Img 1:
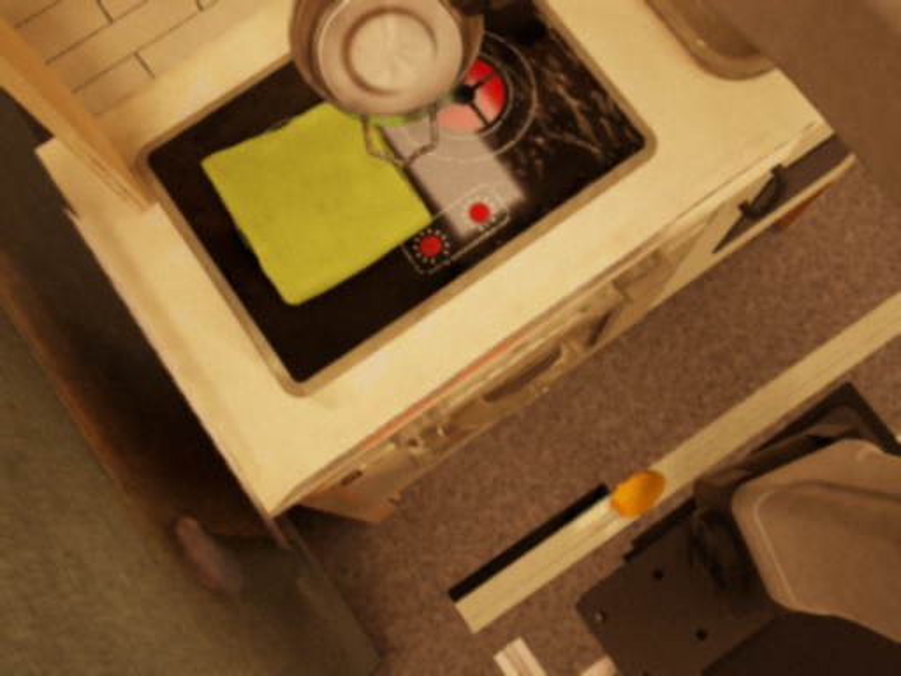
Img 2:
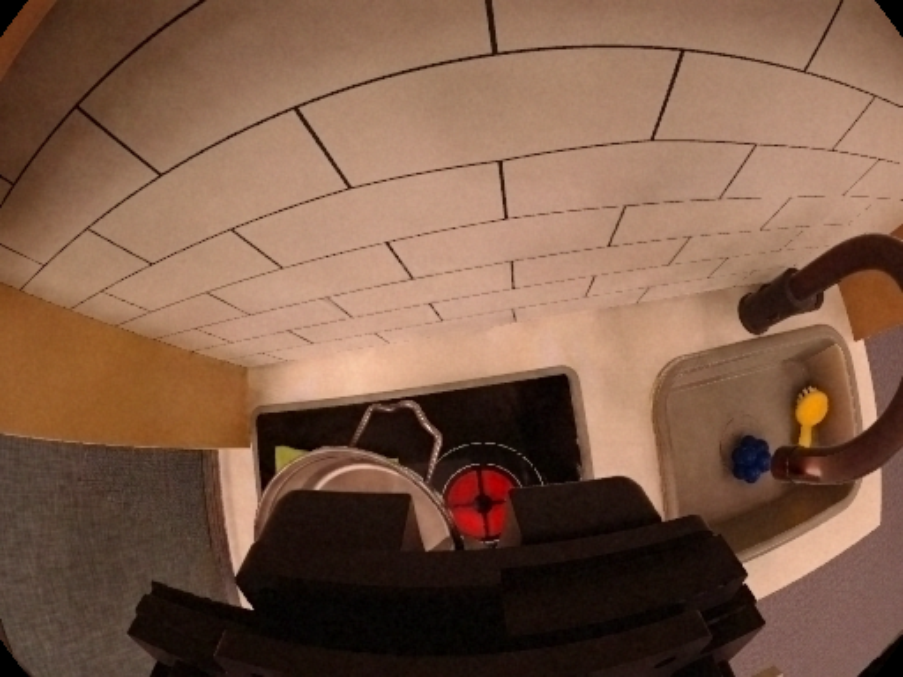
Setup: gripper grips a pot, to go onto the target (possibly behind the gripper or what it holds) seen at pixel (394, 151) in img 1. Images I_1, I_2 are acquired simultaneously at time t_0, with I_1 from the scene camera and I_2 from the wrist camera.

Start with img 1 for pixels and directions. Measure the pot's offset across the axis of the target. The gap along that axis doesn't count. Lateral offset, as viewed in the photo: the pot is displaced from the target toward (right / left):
Right
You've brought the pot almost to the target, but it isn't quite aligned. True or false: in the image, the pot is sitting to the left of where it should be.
False
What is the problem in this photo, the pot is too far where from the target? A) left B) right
B
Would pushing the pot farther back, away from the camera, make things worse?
Yes
